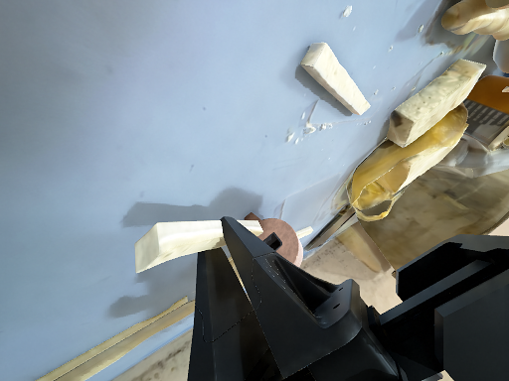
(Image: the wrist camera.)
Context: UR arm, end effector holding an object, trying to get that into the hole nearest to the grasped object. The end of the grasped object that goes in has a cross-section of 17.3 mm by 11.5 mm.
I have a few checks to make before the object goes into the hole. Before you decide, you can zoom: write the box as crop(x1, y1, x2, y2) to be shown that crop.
crop(200, 170, 300, 270)
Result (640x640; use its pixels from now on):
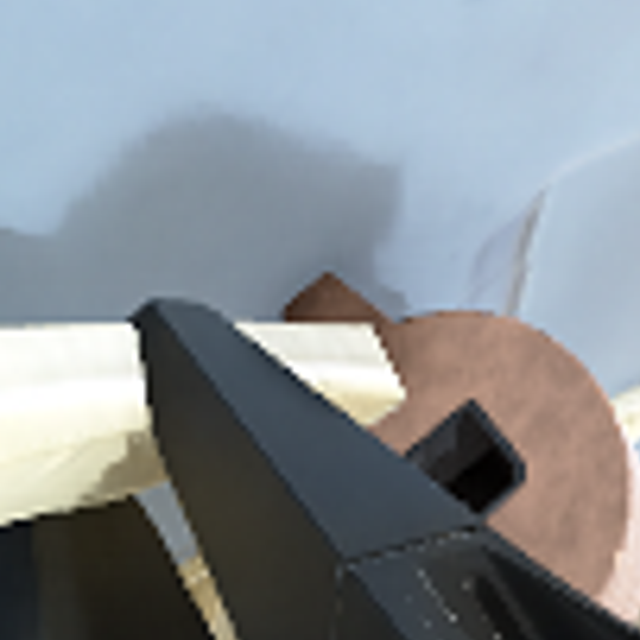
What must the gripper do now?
Tilt the object's tail end 7.7° to the right and 17.2° toward the top of the picture, pivoting on its leading end. Twist it 11.1° anticlockwise, as seen from its tail end. Move the object 4.6 mm to the right and 5.8 mm toward the bottom of the picture. Then guide it straight in.
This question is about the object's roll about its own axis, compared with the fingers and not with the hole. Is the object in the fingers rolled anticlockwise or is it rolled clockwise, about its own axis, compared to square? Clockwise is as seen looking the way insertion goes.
Clockwise
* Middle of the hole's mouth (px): (447, 482)
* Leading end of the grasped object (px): (347, 390)
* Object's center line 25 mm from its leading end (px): (255, 403)
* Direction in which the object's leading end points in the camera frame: [0.42, 0.13, 0.90]
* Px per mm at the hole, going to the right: 6.2
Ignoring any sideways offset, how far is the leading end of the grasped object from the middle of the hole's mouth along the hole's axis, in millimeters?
Can't tell exactly from this far: roughly 18 to 39 mm. A closer look would settle it.
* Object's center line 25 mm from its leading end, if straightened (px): (279, 335)
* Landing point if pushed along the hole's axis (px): (418, 447)
